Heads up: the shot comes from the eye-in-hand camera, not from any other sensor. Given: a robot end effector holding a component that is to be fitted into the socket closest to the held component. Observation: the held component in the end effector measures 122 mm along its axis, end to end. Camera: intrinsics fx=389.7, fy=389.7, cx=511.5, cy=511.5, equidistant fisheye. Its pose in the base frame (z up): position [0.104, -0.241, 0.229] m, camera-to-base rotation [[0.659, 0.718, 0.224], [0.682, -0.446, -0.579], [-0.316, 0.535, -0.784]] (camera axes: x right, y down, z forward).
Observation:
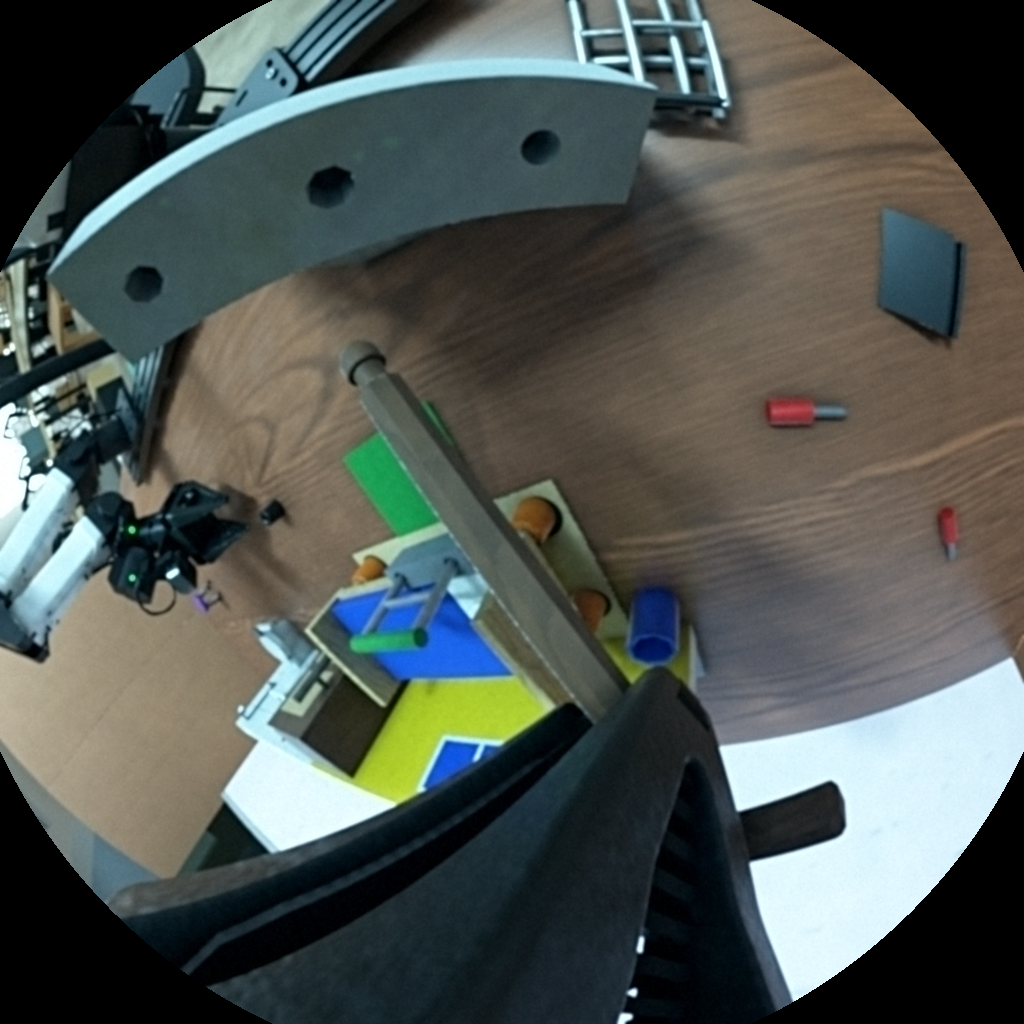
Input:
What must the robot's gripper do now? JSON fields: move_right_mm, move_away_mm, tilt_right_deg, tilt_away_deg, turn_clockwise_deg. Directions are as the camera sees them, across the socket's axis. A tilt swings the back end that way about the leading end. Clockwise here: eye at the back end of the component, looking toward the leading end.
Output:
{"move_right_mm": 1.9, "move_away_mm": -6.6, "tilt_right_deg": -15, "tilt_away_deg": -2, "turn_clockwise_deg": 0}
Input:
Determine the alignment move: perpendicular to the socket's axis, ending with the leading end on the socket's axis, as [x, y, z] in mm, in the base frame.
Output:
[-1.4, 6.4, 2.2]
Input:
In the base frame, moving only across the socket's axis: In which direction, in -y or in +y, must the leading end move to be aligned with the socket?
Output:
+y
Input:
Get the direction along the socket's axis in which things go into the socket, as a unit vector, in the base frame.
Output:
[-0.83, 0.00, -0.55]
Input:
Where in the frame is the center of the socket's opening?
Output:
(330, 187)
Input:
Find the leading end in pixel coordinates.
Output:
(354, 350)
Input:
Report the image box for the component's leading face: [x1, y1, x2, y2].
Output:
[337, 335, 370, 365]
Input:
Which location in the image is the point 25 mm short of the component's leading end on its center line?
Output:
(421, 448)
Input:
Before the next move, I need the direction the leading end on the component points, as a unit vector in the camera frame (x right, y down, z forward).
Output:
[-0.60, -0.79, 0.14]
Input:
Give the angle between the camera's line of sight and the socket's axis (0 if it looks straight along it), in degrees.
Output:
22
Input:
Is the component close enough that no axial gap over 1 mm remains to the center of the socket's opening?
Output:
No
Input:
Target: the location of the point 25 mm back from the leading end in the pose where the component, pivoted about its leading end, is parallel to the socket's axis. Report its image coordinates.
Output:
(383, 463)
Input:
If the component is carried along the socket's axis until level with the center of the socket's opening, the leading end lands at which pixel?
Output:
(327, 207)
